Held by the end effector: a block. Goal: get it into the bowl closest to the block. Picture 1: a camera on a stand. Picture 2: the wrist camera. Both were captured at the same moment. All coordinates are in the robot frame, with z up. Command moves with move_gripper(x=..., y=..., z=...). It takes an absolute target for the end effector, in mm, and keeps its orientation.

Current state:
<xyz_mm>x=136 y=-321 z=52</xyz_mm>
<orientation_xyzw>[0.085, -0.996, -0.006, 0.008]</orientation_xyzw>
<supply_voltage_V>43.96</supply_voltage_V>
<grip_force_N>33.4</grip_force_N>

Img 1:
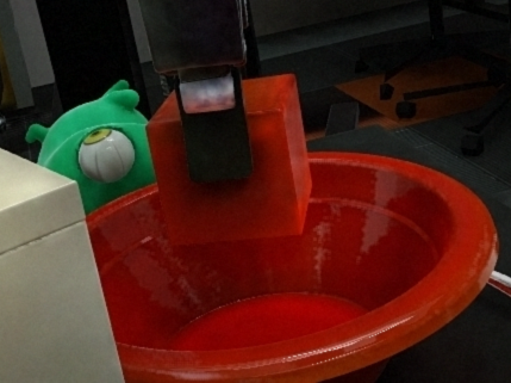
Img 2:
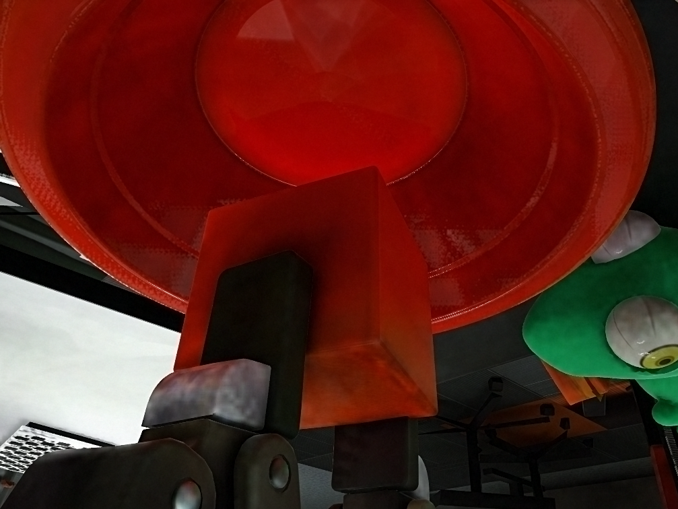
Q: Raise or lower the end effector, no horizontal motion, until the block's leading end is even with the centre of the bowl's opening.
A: move_gripper(x=136, y=-321, z=44)
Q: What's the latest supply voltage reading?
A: 43.96 V
